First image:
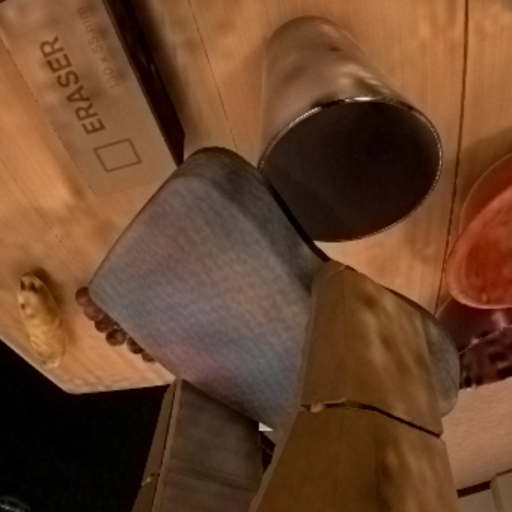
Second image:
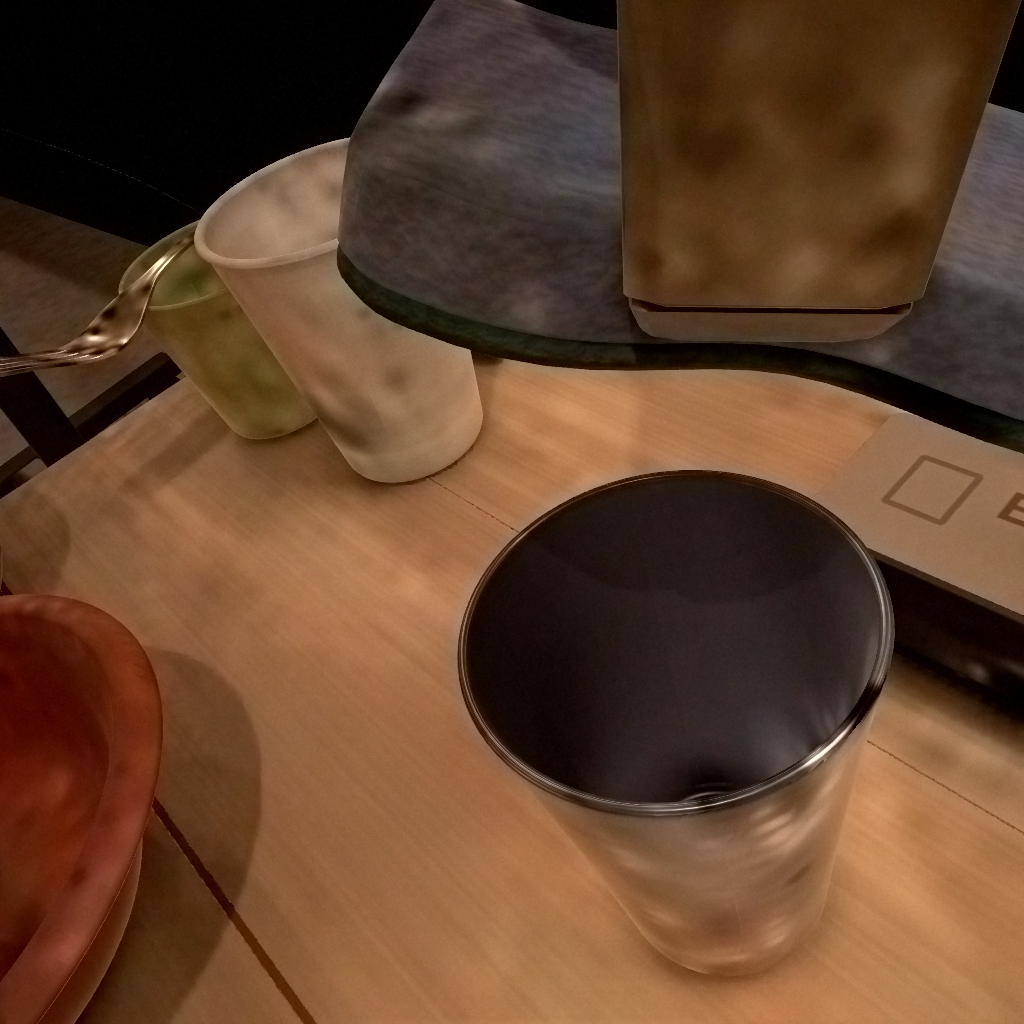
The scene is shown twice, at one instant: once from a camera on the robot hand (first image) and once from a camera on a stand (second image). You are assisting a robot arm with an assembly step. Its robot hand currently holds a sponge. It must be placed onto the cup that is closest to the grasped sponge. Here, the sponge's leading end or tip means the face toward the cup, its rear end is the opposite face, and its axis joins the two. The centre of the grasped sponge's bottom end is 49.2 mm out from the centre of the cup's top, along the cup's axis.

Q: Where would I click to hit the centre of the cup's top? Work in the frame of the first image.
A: [352, 179]
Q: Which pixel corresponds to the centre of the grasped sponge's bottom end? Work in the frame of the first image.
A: [285, 313]
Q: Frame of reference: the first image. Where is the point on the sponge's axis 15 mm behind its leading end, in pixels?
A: [276, 346]
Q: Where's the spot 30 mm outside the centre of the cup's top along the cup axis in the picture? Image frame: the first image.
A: [372, 238]
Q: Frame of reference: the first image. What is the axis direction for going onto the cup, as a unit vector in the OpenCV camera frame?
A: [-0.08, -0.73, 0.67]
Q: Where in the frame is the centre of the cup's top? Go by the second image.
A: [662, 614]
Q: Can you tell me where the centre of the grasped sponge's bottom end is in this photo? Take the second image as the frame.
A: [730, 263]
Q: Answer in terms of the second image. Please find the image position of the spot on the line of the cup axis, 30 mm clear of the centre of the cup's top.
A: [633, 491]
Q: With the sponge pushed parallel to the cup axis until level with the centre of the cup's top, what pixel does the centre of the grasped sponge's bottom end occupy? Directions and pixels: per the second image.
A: [755, 489]
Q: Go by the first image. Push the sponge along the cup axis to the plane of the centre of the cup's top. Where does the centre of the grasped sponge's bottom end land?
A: [270, 206]
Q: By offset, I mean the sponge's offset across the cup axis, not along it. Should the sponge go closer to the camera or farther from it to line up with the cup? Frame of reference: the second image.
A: Closer
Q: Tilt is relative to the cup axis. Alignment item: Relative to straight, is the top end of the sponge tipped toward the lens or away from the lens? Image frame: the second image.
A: The top end is tipped 2° toward the lens.
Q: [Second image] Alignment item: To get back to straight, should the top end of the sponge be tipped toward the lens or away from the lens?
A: The top end should be tipped 2° away from the lens.
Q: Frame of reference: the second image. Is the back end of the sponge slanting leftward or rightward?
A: It slants rightward.
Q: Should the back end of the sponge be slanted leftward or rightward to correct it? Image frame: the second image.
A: It should be slanted leftward.
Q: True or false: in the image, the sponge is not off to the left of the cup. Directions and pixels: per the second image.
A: True
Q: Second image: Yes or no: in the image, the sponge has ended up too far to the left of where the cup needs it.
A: No
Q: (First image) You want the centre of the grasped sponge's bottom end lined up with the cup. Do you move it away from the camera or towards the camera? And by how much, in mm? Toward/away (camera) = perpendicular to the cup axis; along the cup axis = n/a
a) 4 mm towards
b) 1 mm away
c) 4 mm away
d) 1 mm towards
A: a
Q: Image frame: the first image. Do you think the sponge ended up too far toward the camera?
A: No
